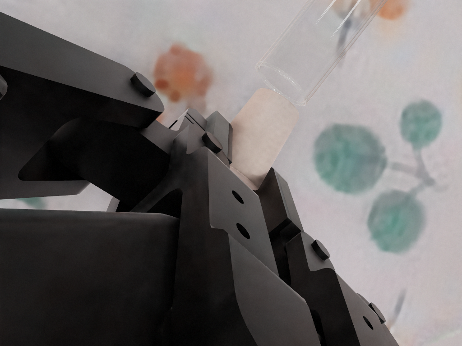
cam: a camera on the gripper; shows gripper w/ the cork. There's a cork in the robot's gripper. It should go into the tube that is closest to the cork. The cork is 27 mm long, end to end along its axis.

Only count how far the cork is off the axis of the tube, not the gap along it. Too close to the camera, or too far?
Too far.
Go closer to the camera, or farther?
Closer.
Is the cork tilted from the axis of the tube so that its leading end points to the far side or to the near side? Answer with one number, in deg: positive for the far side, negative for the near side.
+6
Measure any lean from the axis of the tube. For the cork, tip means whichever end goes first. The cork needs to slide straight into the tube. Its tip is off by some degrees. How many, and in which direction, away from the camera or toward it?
6 degrees, away from the camera.
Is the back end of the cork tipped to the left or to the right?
right
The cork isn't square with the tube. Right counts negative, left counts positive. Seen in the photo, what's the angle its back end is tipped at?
-4°
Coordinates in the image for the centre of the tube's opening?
[280, 85]
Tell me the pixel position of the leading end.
[278, 103]
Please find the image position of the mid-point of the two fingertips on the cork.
[227, 174]
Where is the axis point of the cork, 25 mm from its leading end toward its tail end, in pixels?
[234, 168]
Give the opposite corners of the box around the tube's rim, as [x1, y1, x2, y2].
[257, 66, 303, 104]
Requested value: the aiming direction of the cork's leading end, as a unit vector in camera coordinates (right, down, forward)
[0.56, -0.81, 0.16]
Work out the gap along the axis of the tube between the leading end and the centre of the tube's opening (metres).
0.0036 m
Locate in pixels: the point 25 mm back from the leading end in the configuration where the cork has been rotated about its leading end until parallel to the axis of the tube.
[229, 165]
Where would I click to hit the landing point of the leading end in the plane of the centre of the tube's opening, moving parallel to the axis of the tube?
[285, 94]
